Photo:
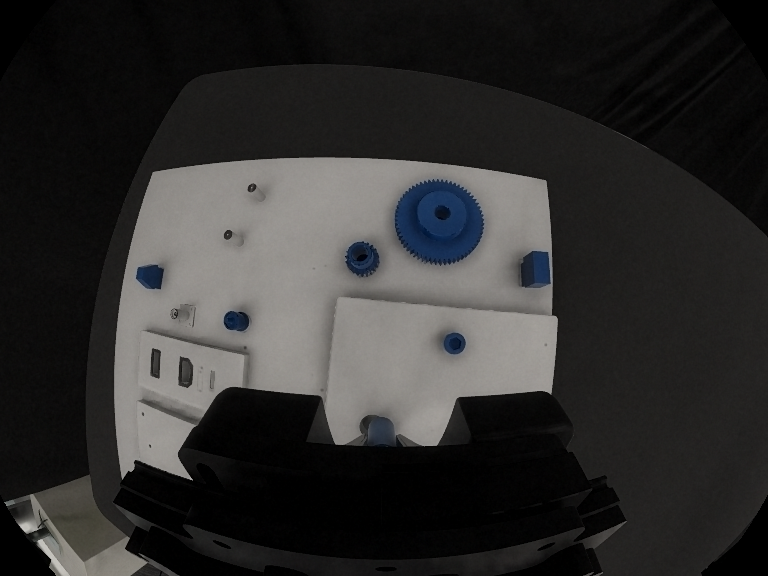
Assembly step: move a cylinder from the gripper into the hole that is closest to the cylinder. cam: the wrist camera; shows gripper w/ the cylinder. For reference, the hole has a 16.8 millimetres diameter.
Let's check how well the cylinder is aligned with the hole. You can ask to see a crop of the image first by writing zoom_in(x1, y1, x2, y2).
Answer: zoom_in(340, 380, 440, 480)
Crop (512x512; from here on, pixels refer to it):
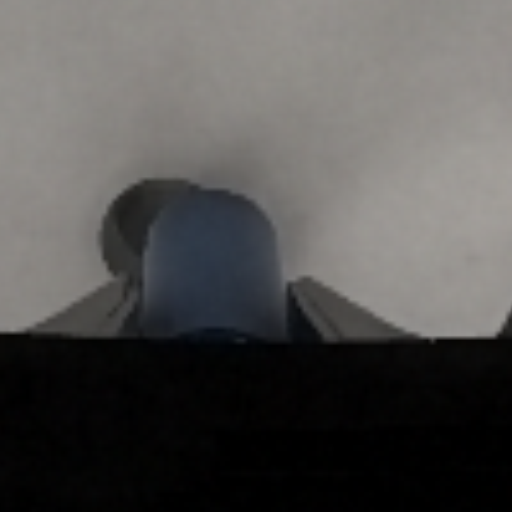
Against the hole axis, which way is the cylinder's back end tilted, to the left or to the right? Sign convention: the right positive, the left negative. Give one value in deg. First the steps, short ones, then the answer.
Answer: Leading end at [212, 248]
30 mm back along its center line: [213, 333]
If it were straight, that would be at [194, 331]
The difference has a component of 19.1 px to the right
At about 9.6 px/mm, that's 19.1 / 9.6 = 2.0 mm
Its back end leans asin(2.0 / 30) = 4° that way, so its leading end points to the left
=> 4
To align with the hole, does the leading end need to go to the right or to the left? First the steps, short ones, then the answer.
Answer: Leading end at [212, 248], hole at [167, 241]
Gap along the axis ≈ 2.0 mm
Pushed straight in, it lands at [213, 244]
Its miss has a component of 45.3 px to the right
Scale that way ≈ 8.06 px/mm
Offset = 45.3 / 8.06 = 5.6 mm
=> left
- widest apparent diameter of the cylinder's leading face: 132 px
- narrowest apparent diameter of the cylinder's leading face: 120 px
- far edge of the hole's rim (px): [151, 301]
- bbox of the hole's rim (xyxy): [100, 178, 234, 302]
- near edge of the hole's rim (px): [183, 180]
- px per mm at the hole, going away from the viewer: 7.4
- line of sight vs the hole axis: 18°
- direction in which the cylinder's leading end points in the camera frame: [-0.01, 0.16, 0.99]
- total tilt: 4°
